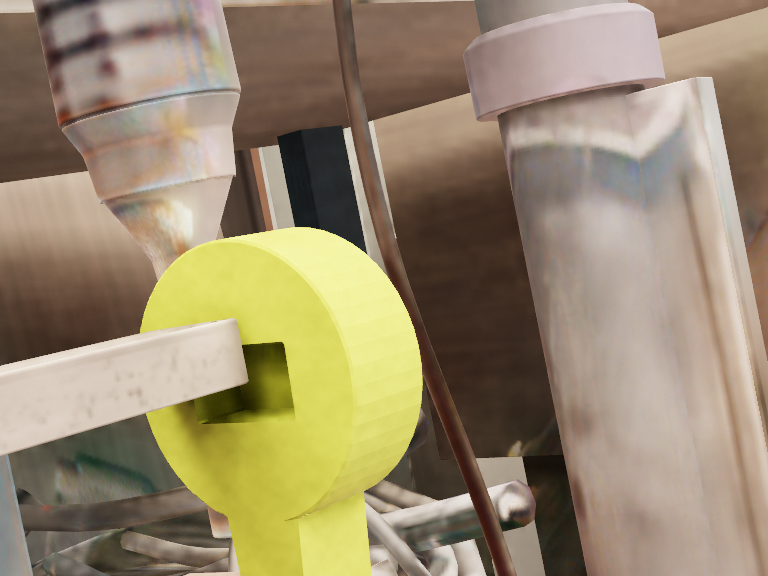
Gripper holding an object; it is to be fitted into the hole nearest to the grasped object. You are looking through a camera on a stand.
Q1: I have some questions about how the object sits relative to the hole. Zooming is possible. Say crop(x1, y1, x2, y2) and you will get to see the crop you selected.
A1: crop(0, 156, 420, 576)
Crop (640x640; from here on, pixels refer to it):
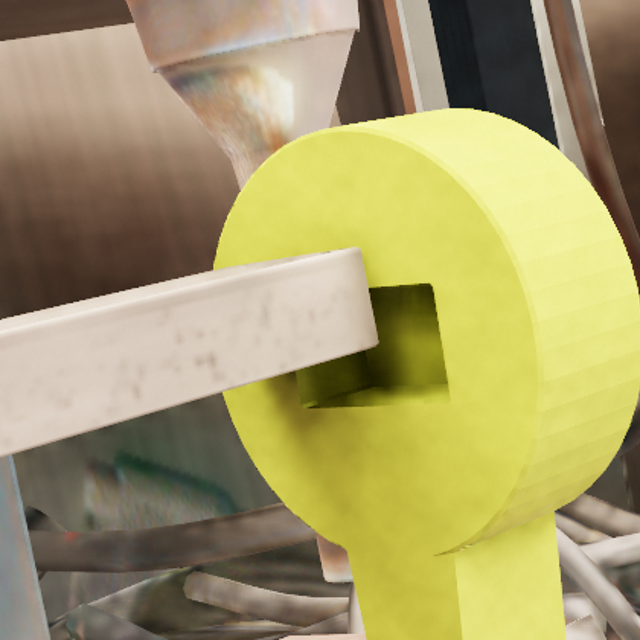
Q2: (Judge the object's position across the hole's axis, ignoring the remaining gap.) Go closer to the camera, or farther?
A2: Closer.
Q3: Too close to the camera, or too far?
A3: Too far.
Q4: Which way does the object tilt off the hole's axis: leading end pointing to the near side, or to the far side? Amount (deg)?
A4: 1 degree to the far side
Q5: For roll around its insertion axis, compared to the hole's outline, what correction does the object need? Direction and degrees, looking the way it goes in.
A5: Clockwise 3°
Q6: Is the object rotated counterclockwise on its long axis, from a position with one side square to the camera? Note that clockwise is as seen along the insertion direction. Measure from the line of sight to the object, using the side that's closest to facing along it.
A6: no
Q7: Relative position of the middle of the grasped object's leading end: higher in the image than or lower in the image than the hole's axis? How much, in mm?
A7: 9 mm higher
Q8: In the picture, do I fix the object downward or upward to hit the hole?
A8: Fix it downward in the picture.
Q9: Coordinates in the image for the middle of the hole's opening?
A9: (365, 347)
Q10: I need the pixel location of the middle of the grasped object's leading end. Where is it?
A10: (303, 305)
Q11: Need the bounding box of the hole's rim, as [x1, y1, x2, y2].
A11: [283, 282, 451, 408]
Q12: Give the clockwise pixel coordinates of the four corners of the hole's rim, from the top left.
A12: (283, 294), (432, 282), (451, 403), (301, 408)
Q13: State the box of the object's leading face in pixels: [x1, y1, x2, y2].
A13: [229, 245, 380, 361]
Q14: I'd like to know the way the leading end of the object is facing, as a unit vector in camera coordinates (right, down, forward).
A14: [0.58, -0.14, 0.81]
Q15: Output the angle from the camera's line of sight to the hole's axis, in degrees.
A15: 44
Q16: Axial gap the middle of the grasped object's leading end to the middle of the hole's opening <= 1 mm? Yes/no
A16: yes
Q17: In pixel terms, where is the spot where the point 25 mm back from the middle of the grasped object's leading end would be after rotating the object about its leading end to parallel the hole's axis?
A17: (182, 336)
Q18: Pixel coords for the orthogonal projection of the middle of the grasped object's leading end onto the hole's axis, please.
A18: (363, 347)
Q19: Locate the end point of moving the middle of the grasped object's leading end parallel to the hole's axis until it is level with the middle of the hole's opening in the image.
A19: (304, 304)
